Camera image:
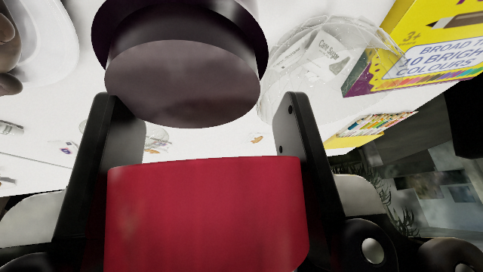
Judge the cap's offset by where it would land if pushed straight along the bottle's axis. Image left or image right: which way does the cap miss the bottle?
Image right
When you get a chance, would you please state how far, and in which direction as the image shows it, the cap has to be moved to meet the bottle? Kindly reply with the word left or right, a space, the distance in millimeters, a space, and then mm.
left 6 mm
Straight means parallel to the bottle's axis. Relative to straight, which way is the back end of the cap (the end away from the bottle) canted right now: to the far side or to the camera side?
Far side
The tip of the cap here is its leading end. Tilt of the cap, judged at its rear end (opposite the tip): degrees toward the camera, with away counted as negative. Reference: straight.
-11.2°
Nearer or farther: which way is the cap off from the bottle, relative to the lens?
Farther
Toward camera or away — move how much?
5 mm toward the camera.
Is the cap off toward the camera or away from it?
away
